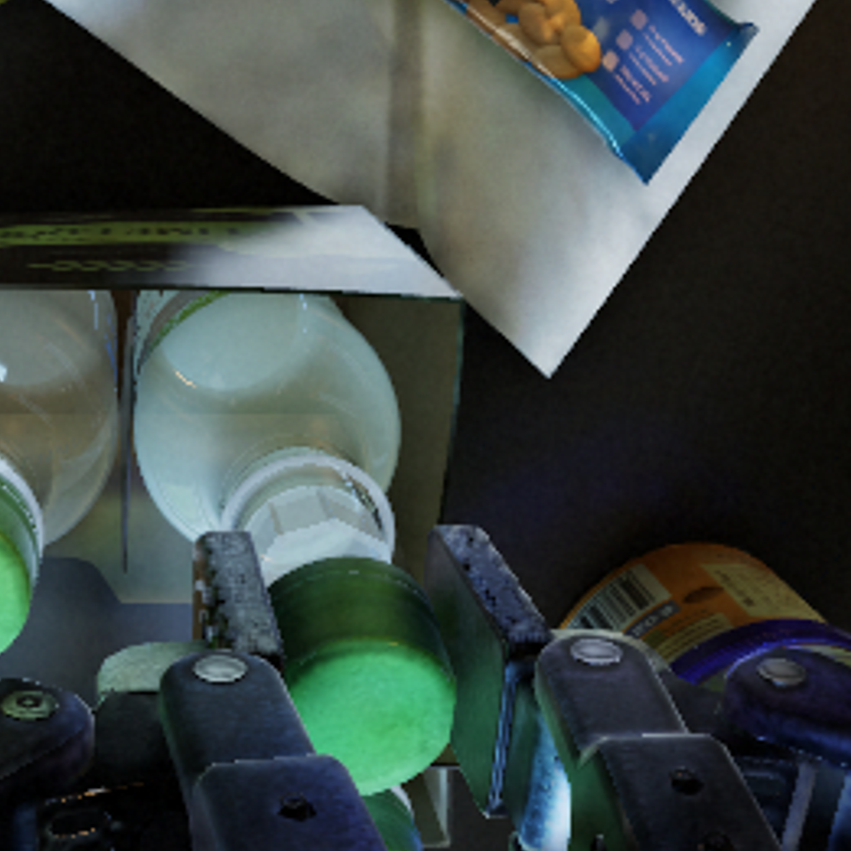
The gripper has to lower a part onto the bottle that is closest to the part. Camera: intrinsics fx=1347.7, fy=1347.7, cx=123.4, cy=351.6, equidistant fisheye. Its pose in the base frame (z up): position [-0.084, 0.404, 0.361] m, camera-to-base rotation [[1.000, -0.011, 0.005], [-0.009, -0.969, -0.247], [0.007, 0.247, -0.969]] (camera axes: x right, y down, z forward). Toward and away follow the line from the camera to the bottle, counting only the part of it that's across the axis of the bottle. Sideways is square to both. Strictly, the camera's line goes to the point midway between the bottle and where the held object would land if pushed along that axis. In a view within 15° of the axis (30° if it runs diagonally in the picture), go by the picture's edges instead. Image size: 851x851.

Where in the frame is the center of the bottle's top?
(324, 590)
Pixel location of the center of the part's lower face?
(338, 639)
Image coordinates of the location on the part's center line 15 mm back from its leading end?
(356, 711)
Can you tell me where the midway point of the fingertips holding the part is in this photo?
(338, 596)
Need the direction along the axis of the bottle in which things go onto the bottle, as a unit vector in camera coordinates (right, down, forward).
[-0.01, -0.25, 0.97]
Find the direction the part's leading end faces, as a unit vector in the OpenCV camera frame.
[-0.01, -0.39, 0.92]
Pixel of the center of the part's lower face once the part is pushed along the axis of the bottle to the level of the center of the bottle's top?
(328, 611)
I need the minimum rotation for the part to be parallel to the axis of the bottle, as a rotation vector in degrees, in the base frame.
[-9, 0, 0]
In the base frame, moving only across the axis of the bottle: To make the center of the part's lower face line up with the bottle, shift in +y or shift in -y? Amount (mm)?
+y, 3 mm
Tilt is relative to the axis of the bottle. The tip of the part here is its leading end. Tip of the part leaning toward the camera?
Yes
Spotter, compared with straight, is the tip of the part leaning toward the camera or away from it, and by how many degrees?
Toward the camera, 8°
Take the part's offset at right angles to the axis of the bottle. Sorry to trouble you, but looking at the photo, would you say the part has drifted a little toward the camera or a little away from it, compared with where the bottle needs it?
away
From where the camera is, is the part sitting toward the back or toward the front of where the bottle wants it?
back
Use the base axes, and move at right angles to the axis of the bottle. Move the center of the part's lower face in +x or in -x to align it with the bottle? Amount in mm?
-x, 1 mm
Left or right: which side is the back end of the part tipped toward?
Left
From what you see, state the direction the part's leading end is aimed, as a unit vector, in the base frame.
[0.00, 0.15, -0.99]
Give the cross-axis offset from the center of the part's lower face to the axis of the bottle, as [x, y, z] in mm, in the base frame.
[-0.7, 3.1, 0.0]
